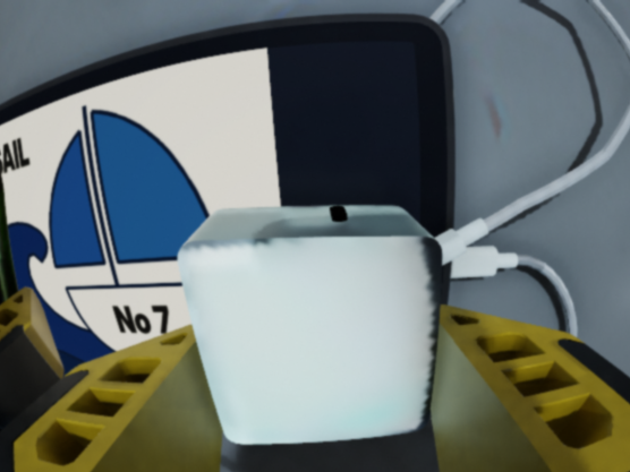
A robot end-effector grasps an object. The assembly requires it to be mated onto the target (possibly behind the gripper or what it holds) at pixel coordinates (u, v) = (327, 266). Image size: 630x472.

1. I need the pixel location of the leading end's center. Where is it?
(318, 303)

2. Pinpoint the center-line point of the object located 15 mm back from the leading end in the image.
(320, 334)

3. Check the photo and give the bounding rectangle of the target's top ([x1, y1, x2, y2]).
[167, 14, 447, 435]

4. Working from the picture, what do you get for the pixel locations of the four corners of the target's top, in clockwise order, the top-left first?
(167, 40), (447, 14), (434, 426), (242, 435)

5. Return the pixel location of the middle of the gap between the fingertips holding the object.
(319, 330)

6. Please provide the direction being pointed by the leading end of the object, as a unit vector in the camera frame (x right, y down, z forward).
[-0.01, -0.40, 0.91]

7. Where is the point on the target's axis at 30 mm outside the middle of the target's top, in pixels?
(328, 309)

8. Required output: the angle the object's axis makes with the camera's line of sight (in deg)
29.0 degrees

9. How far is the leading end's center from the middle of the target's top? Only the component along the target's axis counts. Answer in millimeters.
25 mm

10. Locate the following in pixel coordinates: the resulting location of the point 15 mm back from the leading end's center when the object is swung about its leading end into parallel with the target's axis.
(316, 332)

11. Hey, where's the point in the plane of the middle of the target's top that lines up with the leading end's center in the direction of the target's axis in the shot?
(319, 268)

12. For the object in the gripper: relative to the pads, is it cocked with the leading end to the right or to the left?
left

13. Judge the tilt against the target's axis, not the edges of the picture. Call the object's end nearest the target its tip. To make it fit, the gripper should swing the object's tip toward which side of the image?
Right

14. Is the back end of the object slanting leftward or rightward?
It slants rightward.

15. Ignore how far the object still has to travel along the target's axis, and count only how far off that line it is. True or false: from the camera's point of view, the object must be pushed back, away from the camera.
False

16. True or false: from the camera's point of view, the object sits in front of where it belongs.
False

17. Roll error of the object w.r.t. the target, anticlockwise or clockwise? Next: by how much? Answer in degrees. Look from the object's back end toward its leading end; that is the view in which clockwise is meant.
clockwise, 0.8 degrees
